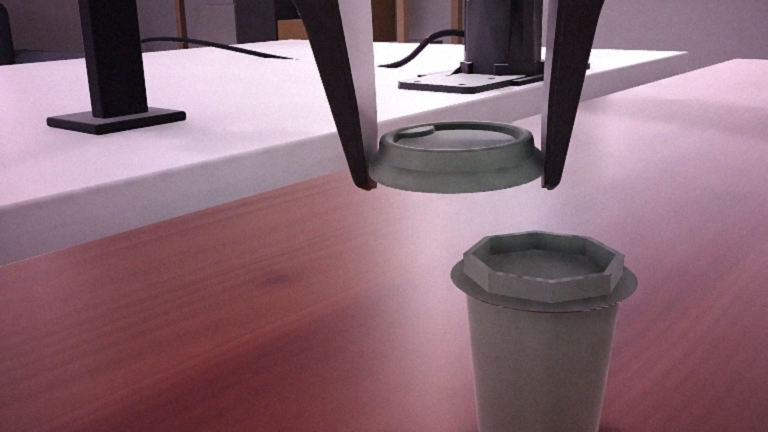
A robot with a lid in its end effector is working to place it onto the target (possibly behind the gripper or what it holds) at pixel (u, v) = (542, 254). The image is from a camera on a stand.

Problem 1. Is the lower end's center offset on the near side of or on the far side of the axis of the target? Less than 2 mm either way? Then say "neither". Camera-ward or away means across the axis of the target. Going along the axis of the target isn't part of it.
Far side
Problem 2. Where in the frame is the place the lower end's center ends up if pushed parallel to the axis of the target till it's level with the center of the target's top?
(456, 234)
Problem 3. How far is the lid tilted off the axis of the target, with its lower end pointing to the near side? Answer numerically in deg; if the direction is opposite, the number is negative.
-1
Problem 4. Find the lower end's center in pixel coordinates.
(456, 169)
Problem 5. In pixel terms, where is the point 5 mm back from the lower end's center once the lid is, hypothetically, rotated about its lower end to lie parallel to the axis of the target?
(456, 145)
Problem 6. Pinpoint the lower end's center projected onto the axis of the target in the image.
(545, 184)
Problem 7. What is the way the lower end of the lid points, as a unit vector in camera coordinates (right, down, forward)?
[0.05, 0.95, 0.30]
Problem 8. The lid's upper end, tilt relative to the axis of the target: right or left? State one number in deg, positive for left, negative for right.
+1
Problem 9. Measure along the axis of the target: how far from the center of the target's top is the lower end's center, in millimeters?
13.9 mm
